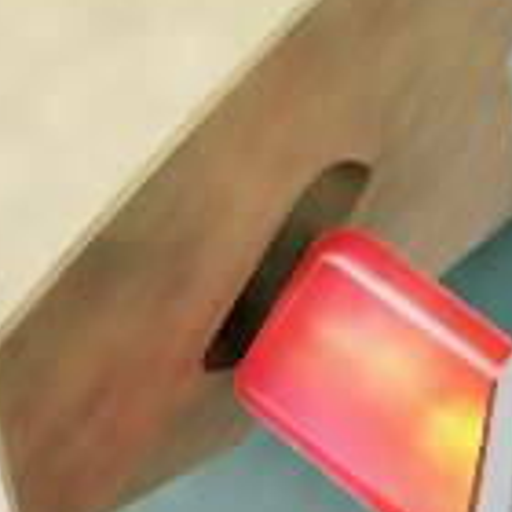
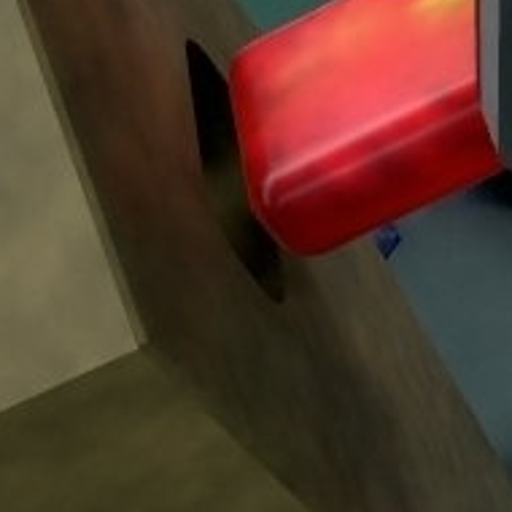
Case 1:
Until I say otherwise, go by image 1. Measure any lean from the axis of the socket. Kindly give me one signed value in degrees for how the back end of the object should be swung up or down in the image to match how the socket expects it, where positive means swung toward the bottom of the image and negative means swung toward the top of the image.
+2.7°

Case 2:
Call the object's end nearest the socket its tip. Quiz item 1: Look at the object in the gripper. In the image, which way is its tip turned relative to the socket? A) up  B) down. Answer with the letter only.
B

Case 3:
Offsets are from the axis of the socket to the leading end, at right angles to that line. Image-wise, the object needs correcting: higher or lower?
Higher

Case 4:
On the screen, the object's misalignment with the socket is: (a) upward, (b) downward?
(b) downward
